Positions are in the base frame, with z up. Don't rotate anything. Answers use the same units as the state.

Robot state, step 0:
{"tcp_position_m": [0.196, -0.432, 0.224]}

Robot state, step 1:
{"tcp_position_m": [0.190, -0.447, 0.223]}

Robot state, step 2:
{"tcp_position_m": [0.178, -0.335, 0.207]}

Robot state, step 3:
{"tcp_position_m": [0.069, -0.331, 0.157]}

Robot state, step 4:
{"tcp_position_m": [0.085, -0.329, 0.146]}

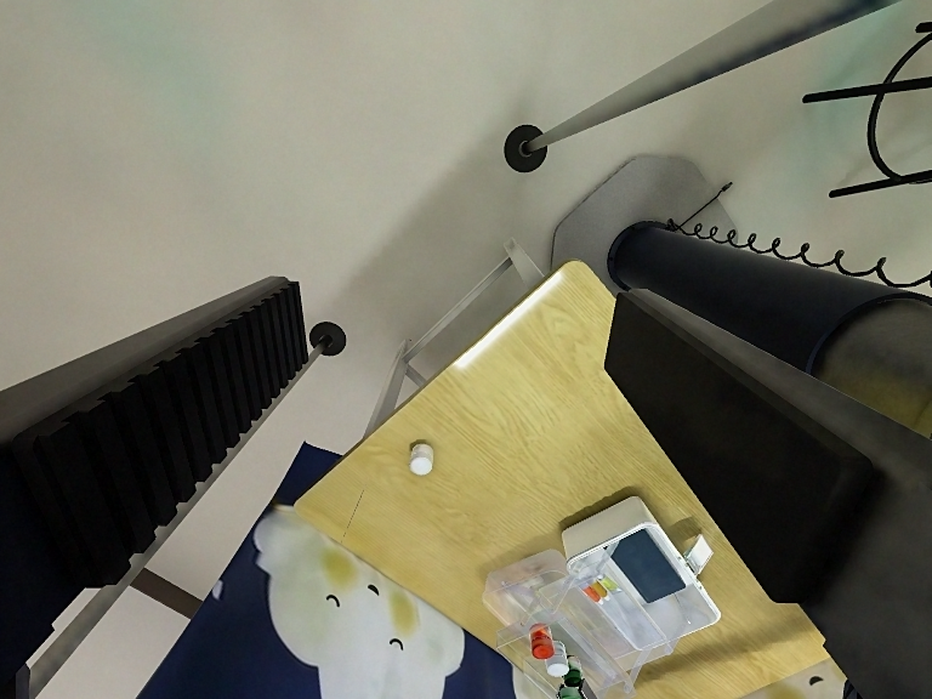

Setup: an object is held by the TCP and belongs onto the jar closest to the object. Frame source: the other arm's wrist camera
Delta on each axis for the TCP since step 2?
[-0.093, 0.006, -0.061]

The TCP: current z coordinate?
0.146
